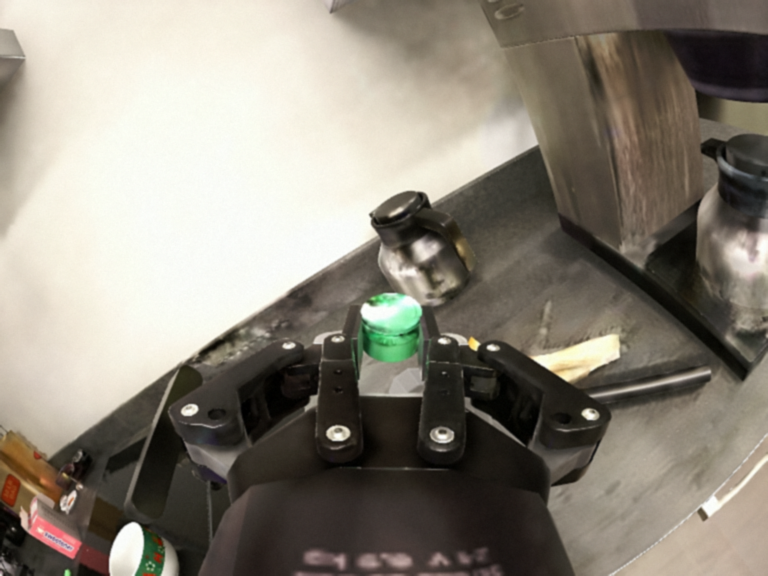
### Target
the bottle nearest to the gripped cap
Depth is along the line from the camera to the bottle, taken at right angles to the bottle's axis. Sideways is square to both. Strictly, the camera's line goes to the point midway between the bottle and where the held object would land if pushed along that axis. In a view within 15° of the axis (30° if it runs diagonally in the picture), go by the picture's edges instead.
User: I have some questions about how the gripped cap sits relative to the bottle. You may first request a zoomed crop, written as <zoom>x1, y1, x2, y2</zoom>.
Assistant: <zoom>310, 290, 460, 440</zoom>
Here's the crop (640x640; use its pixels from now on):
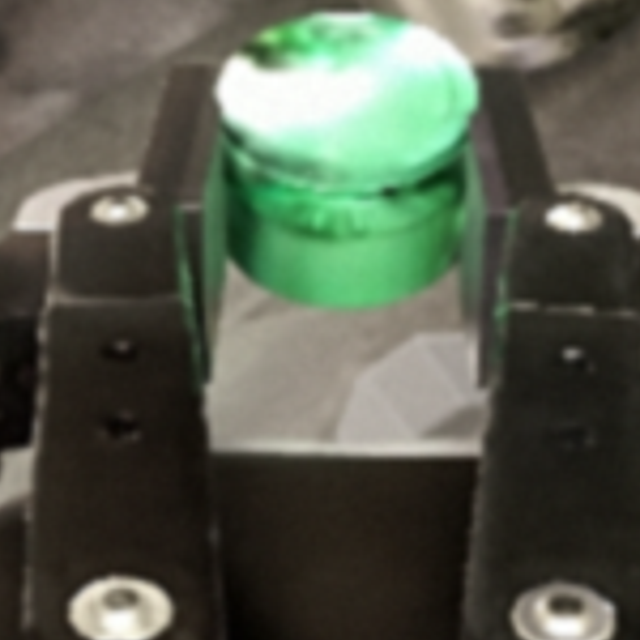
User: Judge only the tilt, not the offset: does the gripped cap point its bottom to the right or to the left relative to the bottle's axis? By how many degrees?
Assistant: 25° left
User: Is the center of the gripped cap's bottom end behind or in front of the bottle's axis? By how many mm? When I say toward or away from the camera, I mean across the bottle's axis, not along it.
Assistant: 6.1 mm behind
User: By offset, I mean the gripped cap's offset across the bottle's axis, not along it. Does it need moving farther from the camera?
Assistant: No.
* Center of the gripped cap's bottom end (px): [344, 218]
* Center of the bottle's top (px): [422, 406]
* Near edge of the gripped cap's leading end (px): [396, 303]
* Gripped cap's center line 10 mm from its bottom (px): [344, 155]
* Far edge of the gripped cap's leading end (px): [298, 141]
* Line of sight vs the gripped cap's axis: 46°
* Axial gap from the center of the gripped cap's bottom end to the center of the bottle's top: 27.8 mm
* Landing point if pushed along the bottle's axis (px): [440, 351]
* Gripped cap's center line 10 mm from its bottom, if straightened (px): [305, 163]
